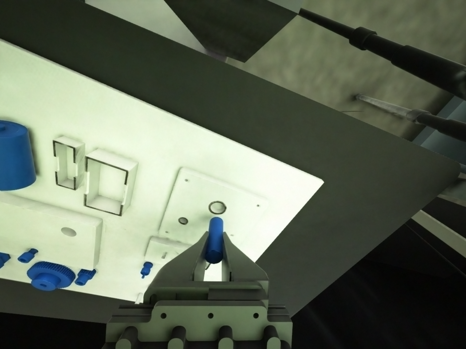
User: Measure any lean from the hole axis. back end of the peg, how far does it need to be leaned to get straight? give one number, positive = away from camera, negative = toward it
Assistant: +10°
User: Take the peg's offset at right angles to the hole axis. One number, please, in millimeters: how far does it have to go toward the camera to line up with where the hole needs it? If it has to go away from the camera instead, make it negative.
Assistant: +5 mm
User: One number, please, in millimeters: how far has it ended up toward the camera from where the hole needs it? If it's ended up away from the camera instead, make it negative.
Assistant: -5 mm
